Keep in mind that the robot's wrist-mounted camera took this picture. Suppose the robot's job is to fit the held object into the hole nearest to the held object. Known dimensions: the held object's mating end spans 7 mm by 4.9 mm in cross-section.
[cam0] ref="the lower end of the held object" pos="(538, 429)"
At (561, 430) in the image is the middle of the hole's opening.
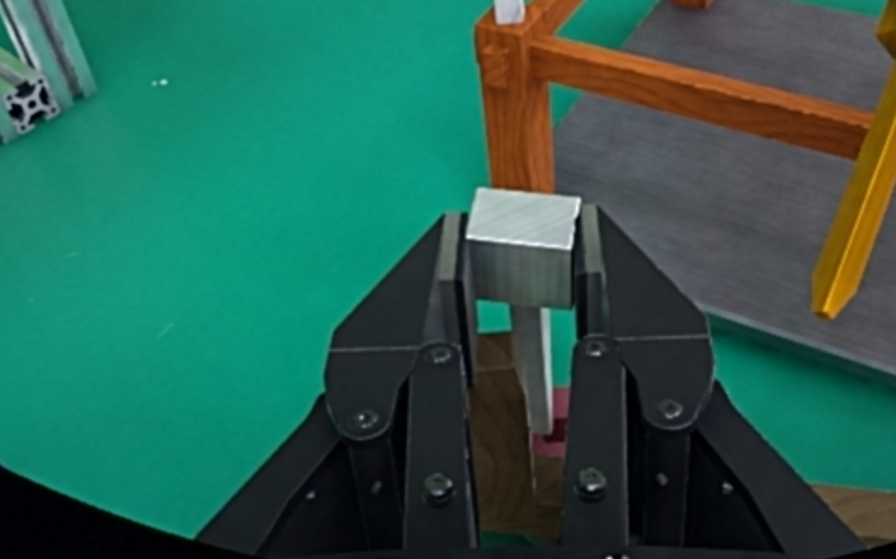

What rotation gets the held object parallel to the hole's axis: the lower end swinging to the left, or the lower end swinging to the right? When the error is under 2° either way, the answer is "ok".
ok

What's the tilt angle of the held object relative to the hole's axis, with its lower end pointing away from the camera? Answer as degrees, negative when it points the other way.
9.6

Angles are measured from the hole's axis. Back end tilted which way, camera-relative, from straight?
Toward the camera.

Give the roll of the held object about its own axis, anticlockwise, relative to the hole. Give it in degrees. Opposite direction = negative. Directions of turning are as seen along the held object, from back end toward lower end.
-12.4

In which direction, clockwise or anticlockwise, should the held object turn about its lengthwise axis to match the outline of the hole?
anticlockwise

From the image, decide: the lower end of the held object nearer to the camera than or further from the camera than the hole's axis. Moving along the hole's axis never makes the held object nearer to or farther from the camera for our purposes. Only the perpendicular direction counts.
nearer

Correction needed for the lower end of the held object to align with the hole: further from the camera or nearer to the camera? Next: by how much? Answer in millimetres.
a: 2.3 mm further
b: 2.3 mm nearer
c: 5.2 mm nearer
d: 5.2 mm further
d

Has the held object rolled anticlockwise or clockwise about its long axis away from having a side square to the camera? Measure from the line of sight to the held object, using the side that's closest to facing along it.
clockwise
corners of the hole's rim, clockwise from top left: (541, 419), (579, 417), (581, 441), (542, 443)
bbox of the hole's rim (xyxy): [541, 417, 581, 443]
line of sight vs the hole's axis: 36.4°
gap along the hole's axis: 7.9 mm
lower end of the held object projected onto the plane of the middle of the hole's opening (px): (539, 447)
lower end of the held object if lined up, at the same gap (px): (560, 411)
